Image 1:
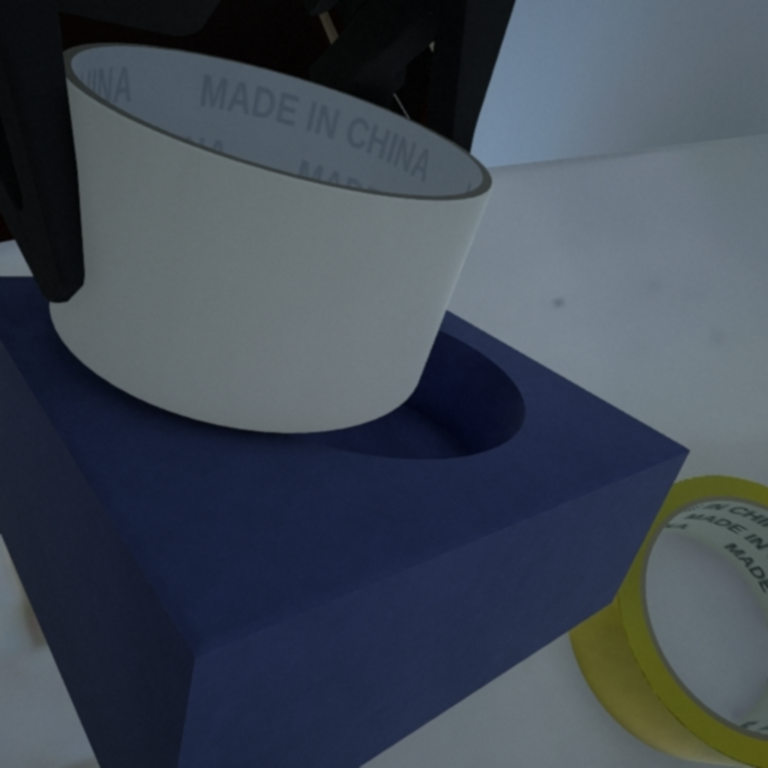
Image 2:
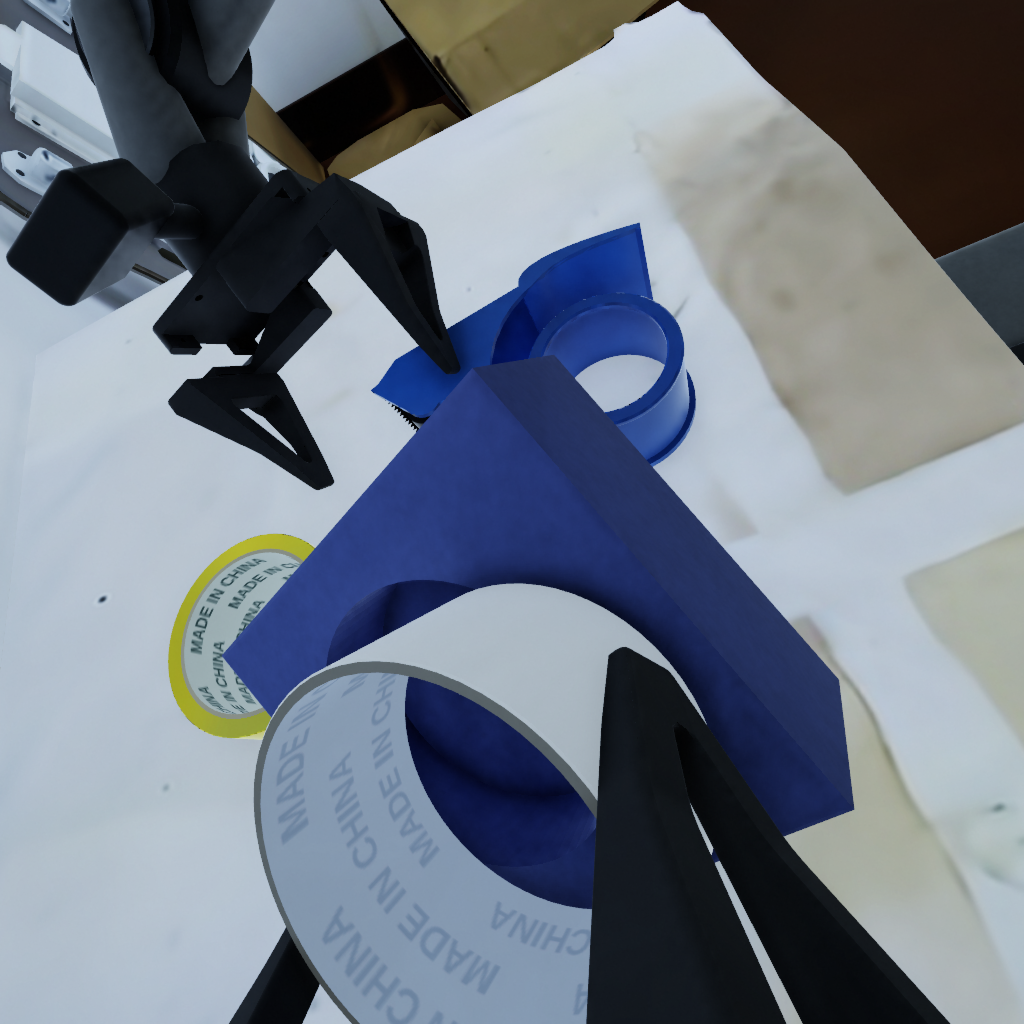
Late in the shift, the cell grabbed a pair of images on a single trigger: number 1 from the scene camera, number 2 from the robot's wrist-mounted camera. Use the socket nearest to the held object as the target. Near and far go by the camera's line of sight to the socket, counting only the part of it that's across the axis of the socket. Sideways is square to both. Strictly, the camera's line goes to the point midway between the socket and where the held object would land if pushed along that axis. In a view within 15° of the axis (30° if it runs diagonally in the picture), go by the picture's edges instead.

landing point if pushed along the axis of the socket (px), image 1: x=246, y=341
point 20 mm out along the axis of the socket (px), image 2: x=412, y=782
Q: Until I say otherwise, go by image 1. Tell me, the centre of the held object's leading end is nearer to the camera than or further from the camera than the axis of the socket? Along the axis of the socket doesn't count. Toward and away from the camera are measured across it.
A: nearer
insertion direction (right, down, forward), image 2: [0.40, -0.28, 0.87]
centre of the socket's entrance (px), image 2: x=455, y=730
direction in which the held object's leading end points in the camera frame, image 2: [0.46, -0.16, 0.87]
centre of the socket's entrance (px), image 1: x=356, y=360
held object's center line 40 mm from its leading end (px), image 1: x=287, y=141
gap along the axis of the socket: 6 mm
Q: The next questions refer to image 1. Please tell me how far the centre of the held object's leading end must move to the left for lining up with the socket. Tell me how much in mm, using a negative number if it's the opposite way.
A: -26
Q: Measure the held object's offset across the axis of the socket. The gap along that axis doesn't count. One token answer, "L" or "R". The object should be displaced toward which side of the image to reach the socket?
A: R
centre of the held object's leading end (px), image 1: x=250, y=318
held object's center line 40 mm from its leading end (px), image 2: x=440, y=871
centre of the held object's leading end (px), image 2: x=538, y=753
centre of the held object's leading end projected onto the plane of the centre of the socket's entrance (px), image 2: x=547, y=738
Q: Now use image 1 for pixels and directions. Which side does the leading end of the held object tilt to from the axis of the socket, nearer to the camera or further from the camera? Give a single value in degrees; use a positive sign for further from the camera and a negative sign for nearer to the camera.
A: 7
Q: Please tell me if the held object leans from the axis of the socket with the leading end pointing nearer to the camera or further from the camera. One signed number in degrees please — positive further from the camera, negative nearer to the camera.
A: 7
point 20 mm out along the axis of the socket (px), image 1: x=375, y=280
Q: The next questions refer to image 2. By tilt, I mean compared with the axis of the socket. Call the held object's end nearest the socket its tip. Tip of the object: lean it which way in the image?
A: Left
